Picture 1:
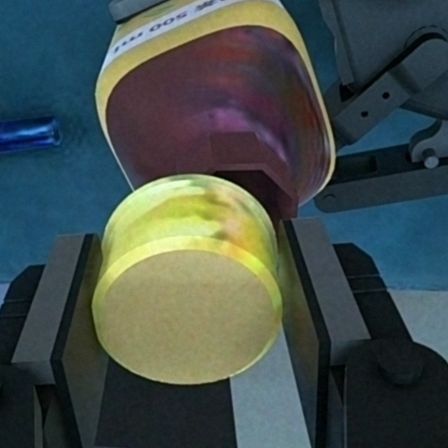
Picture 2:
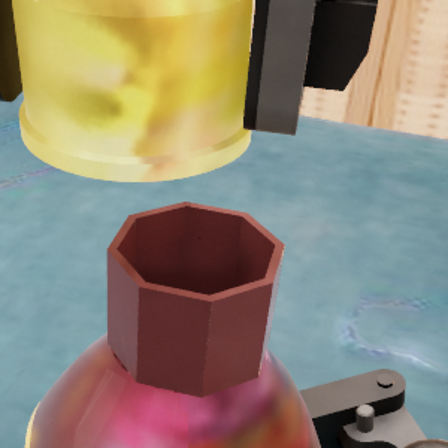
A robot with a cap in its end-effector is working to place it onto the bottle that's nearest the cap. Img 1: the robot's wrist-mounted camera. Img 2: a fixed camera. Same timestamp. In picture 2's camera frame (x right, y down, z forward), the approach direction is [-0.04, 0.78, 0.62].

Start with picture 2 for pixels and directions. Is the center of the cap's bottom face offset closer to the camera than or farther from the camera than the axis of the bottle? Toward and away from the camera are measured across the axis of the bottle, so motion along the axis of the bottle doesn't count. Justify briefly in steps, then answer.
Picture 2: leading end at [136, 131], bottle at [197, 246]
Picture 1: leading end at [189, 251], bottle at [237, 220]
Let g be the gap along the axis, d the offset away from picture 2's camera, and s the offset to the right in picture 2
s ≈ -9.9 mm
In picture 2 it looks 16.1 mm out along the axis: 0.84 g + 0.54 d + 0.03 s = 16.1
In picture 1 it looks 4.1 mm out along the axis: 0.46 g - 0.89 d - 0.05 s = 4.1
Solving: g = 16.6 mm, d = 4.5 mm
Final answer: farther
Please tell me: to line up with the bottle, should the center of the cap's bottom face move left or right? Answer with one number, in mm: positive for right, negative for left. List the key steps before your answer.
Leading end at [136, 131], bottle at [197, 246]
Gap along the axis ≈ 16.5 mm
Pushed straight on, it lands at [134, 228]
Its miss has a component of 63.3 px left
Scale that way ≈ 6.36 px/mm
Offset = 63.3 / 6.36 = 10.0 mm
Final answer: 10.0
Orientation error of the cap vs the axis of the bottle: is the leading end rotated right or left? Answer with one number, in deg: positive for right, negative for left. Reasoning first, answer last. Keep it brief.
Leading end at [136, 131]
10 mm back along its center line: [136, 63]
If it were straight, that would be at [137, 63]
The difference has a component of 1.5 px left
At about 7.27 px/mm, that's 1.5 / 7.27 = 0.2 mm
Its rear end leans asin(0.2 / 10) = 1° that way, so its leading end points right
Final answer: 1
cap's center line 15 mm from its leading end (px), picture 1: [190, 295]
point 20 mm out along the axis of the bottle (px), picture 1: [246, 268]
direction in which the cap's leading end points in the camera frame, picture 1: [-0.01, -0.55, 0.84]
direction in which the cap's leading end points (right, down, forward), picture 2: [-0.02, 0.78, 0.63]
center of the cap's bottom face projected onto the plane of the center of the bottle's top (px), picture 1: [187, 213]
